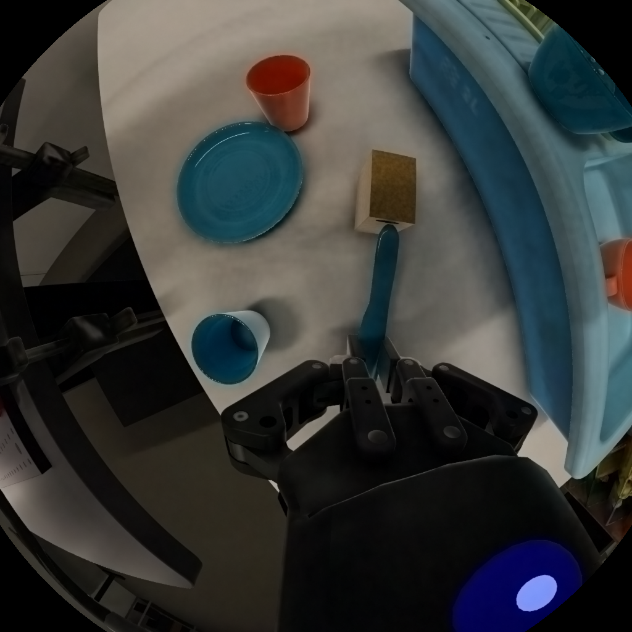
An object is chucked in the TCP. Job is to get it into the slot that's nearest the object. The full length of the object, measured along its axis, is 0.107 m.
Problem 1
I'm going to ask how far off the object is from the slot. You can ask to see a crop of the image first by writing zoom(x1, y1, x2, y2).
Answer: zoom(310, 210, 430, 330)
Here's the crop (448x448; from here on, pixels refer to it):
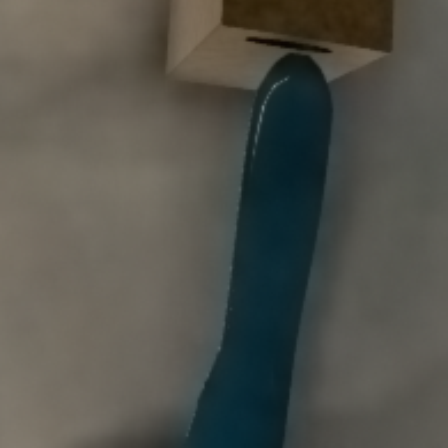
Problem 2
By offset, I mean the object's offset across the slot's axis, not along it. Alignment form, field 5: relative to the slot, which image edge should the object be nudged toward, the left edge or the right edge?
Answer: Left edge
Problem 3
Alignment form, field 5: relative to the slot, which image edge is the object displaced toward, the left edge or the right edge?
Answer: Right edge
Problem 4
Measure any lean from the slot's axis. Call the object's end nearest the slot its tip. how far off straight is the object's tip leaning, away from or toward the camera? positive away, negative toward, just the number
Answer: -10.7°
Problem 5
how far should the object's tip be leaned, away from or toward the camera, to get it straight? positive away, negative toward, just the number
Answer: +10.7°
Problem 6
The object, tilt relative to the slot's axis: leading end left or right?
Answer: Right
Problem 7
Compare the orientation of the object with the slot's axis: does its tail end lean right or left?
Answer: Left
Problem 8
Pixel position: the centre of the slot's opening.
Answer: x=289, y=45
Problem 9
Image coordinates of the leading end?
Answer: x=299, y=54
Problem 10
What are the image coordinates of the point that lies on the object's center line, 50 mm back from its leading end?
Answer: x=257, y=368
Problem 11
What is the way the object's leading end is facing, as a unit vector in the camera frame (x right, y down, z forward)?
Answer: [0.08, -0.94, -0.33]
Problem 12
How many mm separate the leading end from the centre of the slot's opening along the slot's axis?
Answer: 1.1 mm
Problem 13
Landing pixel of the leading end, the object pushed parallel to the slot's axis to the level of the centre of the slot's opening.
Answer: x=299, y=46
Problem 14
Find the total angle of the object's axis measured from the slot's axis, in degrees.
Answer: 11.0 degrees
